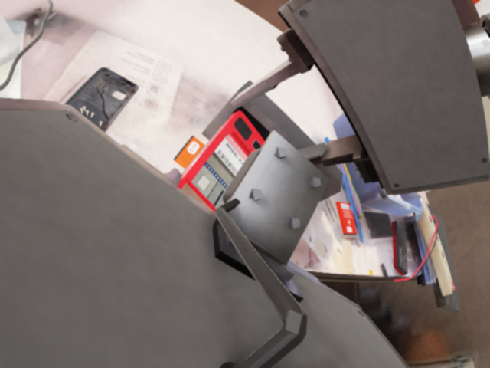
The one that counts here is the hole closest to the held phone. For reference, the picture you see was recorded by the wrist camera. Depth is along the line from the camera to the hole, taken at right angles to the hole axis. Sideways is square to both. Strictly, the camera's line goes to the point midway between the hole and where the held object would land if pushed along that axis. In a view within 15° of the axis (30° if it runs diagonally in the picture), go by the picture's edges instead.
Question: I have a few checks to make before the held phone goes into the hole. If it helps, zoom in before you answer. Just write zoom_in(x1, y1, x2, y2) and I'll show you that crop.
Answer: zoom_in(150, 50, 330, 230)
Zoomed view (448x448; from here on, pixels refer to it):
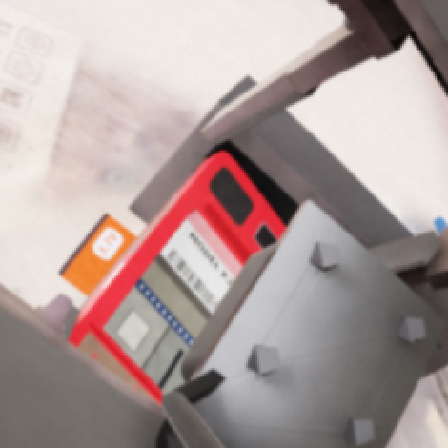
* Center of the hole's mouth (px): (261, 194)
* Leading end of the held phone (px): (249, 201)
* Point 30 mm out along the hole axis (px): (232, 236)
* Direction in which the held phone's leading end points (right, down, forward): [0.36, -0.66, 0.66]
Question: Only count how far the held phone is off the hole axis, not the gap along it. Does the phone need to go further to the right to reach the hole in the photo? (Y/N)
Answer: Y
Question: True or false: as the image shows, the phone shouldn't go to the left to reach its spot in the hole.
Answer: True
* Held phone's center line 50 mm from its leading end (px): (197, 279)
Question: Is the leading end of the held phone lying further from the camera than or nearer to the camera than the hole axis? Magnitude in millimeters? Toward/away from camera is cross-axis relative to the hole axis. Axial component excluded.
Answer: Further, 4 mm
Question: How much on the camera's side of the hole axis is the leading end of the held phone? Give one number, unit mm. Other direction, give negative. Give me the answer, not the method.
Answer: -4
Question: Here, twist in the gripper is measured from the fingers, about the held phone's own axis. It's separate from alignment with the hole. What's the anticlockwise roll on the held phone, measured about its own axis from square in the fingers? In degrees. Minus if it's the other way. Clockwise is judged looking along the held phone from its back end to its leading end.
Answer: -13
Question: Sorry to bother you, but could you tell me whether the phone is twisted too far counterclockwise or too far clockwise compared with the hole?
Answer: Clockwise
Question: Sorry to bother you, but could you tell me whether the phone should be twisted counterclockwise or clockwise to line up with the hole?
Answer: Counterclockwise
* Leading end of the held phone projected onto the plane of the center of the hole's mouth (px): (251, 198)
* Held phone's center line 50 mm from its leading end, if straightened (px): (195, 277)
